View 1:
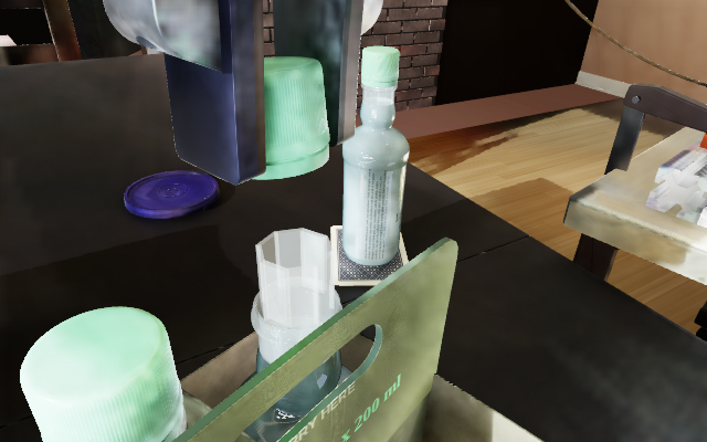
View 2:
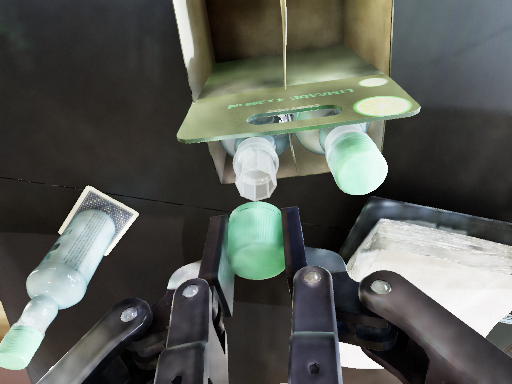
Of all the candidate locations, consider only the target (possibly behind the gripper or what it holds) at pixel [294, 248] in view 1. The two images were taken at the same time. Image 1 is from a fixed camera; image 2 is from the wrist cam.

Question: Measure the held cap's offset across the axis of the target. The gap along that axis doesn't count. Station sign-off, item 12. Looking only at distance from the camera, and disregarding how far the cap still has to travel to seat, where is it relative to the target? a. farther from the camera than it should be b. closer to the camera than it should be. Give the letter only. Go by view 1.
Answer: a
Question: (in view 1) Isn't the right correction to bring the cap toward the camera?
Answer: Yes
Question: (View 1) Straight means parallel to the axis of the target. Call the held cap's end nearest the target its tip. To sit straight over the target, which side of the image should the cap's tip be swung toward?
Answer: Left
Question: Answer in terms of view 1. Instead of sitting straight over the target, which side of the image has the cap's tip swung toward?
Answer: Right
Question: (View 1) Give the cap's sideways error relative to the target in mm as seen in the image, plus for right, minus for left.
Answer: -3.1 mm
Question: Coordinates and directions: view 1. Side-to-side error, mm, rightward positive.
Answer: -3.1 mm
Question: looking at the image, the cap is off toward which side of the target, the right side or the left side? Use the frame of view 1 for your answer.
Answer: the left side
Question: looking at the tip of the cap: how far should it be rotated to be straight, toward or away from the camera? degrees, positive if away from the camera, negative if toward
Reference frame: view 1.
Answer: +4°
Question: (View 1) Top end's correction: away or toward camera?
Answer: toward
